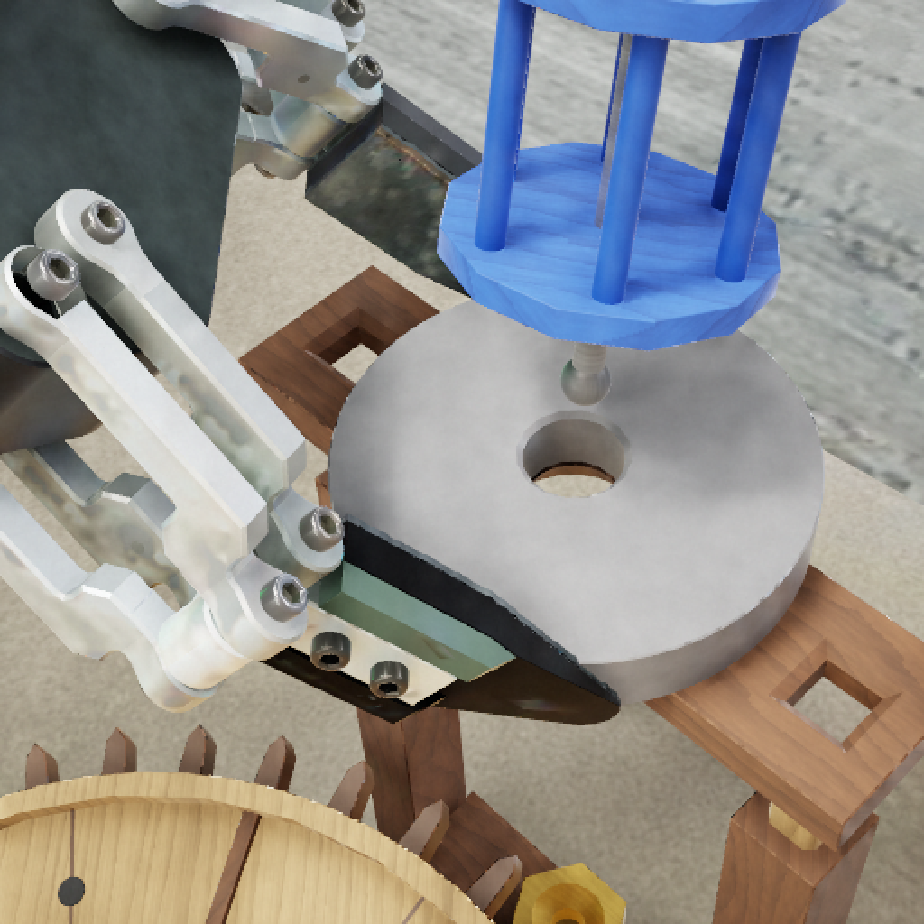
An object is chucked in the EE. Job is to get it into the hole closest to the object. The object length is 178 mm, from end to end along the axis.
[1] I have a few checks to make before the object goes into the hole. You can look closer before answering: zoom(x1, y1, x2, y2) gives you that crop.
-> zoom(400, 220, 730, 550)
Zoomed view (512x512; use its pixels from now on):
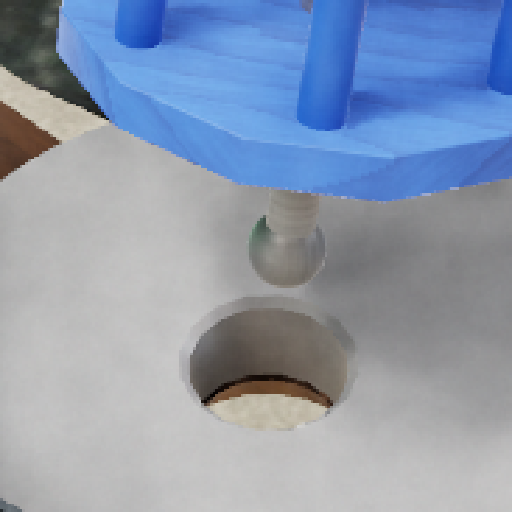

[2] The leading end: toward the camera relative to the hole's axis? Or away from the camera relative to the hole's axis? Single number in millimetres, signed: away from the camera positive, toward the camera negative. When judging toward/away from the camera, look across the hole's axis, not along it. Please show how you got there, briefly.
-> Leading end at (281, 280), hole at (268, 362)
Gap along the axis ≈ 11.4 mm
Pushed straight in, it lands at (280, 354)
Its miss has a component of 8.9 px away from the camera
Scale that way ≈ 7.28 px/mm
Offset = 8.9 / 7.28 = 1.2 mm
Answer: +1.2

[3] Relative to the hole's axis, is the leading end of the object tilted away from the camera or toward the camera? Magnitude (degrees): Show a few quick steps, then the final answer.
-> If it were straight, the object would be seen about 42° from end-on
It's seen about 54° from end-on
Its rear end leans 54 - 42 = 12° away from the camera, so its leading end points toward the camera
Answer: 12° toward
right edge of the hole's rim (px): (352, 364)
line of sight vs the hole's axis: 40°
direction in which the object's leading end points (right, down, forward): [-0.09, 0.78, 0.62]
